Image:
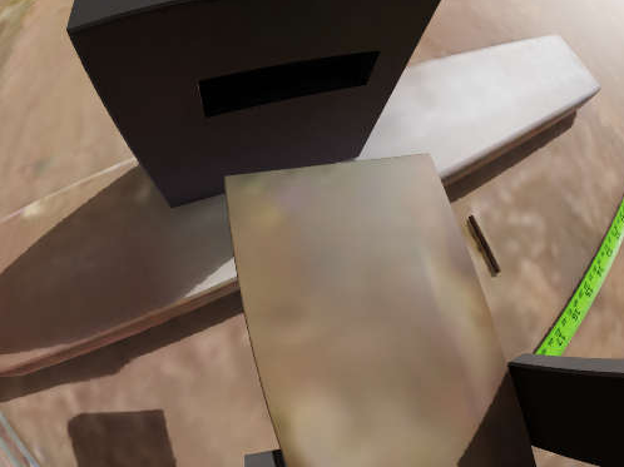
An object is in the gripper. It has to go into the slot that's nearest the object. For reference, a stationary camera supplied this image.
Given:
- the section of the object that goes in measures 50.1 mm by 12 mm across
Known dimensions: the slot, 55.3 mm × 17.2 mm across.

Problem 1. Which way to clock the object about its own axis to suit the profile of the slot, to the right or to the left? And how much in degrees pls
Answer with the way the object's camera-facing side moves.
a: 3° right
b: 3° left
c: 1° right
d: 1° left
b
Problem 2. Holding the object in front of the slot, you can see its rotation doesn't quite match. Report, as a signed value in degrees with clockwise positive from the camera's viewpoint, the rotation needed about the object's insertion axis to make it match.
-3 degrees
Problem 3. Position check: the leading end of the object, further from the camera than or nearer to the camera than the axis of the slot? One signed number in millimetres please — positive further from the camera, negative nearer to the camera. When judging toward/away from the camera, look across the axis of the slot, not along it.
-6.6
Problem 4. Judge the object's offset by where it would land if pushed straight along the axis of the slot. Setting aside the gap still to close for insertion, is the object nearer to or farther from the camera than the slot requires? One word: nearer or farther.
nearer
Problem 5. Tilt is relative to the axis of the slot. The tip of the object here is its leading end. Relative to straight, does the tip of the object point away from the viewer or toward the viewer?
away
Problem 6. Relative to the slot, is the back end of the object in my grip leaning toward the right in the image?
No
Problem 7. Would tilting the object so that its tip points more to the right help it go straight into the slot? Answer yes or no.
no
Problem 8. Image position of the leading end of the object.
[331, 175]
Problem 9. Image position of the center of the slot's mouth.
[292, 81]
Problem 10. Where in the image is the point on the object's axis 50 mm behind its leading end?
[395, 387]
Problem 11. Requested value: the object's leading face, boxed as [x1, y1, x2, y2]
[223, 152, 429, 199]
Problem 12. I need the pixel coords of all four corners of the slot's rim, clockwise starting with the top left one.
[197, 81], [380, 50], [366, 84], [204, 118]
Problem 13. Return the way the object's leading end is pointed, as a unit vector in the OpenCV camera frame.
[-0.28, -0.86, 0.43]
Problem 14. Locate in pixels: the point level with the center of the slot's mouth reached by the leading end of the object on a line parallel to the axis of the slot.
[288, 68]
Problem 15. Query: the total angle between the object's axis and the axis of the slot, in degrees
8°
